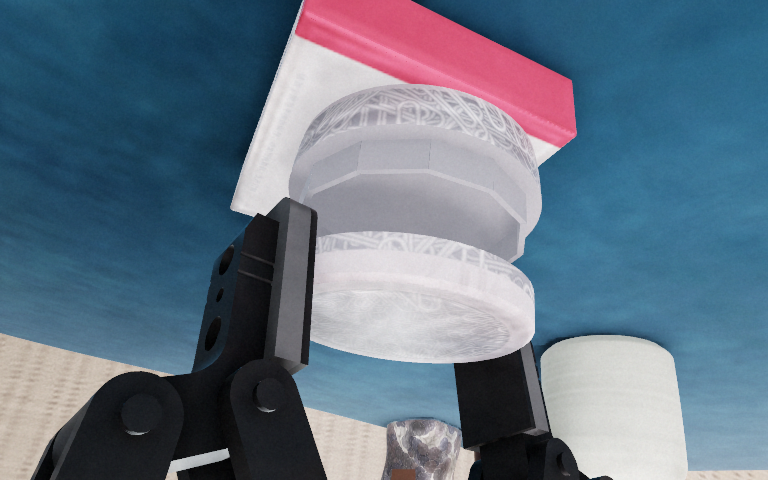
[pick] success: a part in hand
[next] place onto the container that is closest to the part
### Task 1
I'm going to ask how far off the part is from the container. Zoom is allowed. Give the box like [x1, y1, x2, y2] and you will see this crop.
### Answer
[100, 10, 570, 480]
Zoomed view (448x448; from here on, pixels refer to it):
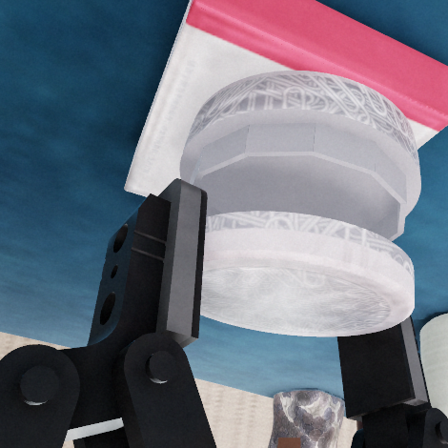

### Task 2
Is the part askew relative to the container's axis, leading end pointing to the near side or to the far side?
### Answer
near side

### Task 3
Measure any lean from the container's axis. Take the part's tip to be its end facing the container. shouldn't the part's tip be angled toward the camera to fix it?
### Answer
no

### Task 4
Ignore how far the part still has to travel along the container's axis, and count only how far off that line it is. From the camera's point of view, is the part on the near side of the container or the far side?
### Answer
The far side.
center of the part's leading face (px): (288, 268)
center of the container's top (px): (294, 217)
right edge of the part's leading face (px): (409, 281)
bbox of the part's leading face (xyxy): [168, 211, 413, 306]
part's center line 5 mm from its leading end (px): (286, 286)
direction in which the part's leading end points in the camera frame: [0.12, -0.89, 0.45]
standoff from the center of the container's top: 10.5 mm
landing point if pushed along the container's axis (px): (292, 232)
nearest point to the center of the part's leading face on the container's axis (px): (291, 254)
